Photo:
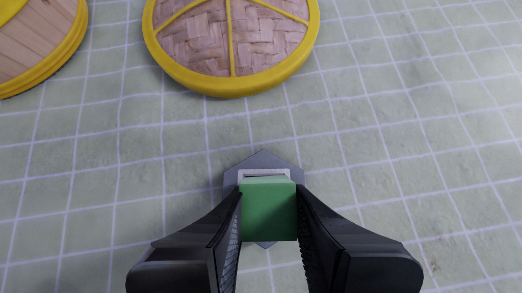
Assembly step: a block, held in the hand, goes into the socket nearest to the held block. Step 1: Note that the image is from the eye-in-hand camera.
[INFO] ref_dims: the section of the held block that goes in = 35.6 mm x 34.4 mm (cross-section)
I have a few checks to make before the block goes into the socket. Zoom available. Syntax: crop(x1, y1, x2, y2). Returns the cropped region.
crop(210, 150, 310, 250)
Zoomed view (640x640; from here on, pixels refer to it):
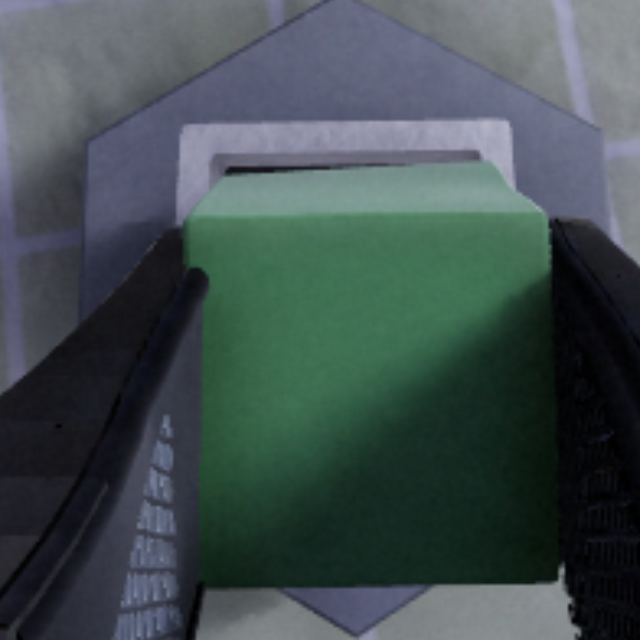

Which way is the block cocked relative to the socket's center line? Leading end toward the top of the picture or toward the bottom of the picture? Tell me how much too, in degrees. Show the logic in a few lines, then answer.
Leading end at x=362, y=304
30 mm back along its center line: x=370, y=383
If it were straight, that would be at x=373, y=317
The difference has a component of 66.1 px toward the bottom of the picture
At about 10.84 px/mm, that's 66.1 / 10.84 = 6.1 mm
Its rear end leans asin(6.1 / 30) = 12° that way, so its leading end points toward the top of the picture
So: 12 degrees up

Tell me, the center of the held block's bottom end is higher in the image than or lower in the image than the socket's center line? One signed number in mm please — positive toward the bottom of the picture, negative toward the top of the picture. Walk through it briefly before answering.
Leading end at x=362, y=304, socket at x=348, y=291
Gap along the axis ≈ 6.6 mm
Pushed straight in, it lands at x=361, y=302
Its miss has a component of 11.4 px toward the bottom of the picture
Scale that way ≈ 7.98 px/mm
Offset = 11.4 / 7.98 = 1.4 mm
So: +1.4

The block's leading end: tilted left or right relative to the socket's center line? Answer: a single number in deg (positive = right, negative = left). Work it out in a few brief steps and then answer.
Leading end at x=362, y=304
30 mm back along its center line: x=370, y=383
If it were straight, that would be at x=373, y=317
The difference has a component of 3.4 px left
At about 10.28 px/mm, that's 3.4 / 10.28 = 0.3 mm
Its rear end leans asin(0.3 / 30) = 1° that way, so its leading end points right
So: +1

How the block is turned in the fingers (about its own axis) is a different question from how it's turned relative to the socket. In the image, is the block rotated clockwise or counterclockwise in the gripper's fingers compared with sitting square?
counterclockwise

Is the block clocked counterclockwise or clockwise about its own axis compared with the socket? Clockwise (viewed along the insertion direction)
counterclockwise

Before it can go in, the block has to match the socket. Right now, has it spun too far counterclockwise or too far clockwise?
counterclockwise
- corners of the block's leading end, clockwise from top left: x=216, y=172, x=497, y=159, x=512, y=436, x=228, y=449
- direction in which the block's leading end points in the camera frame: [0.01, 0.05, 1.00]
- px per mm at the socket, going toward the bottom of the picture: 8.0
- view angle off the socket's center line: 2 degrees
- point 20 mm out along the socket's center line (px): x=351, y=296
